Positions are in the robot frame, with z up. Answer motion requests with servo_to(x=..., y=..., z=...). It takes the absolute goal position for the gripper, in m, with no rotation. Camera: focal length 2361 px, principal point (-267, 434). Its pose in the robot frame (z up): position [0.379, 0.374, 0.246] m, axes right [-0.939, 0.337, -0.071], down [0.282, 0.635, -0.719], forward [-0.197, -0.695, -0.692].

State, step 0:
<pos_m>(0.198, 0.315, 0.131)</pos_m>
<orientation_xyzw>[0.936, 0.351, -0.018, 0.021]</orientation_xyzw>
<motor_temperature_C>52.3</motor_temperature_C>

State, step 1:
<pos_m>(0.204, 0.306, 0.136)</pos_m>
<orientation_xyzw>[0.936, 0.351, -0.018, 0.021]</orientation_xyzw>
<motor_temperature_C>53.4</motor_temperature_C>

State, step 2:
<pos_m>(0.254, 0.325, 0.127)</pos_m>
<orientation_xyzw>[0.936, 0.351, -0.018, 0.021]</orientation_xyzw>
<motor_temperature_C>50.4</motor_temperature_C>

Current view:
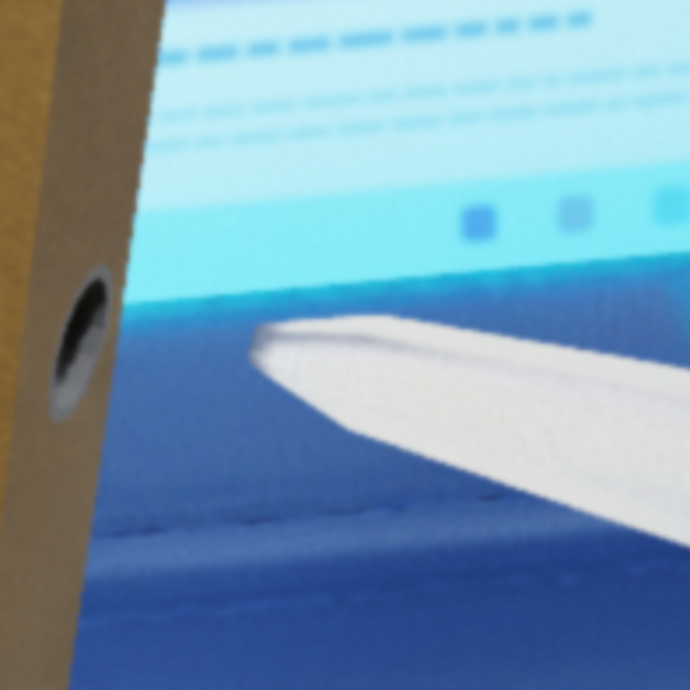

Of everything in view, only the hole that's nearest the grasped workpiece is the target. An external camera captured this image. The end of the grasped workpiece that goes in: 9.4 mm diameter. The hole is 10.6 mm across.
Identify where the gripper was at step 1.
(0.204, 0.306, 0.136)
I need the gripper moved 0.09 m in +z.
servo_to(x=0.254, y=0.325, z=0.217)
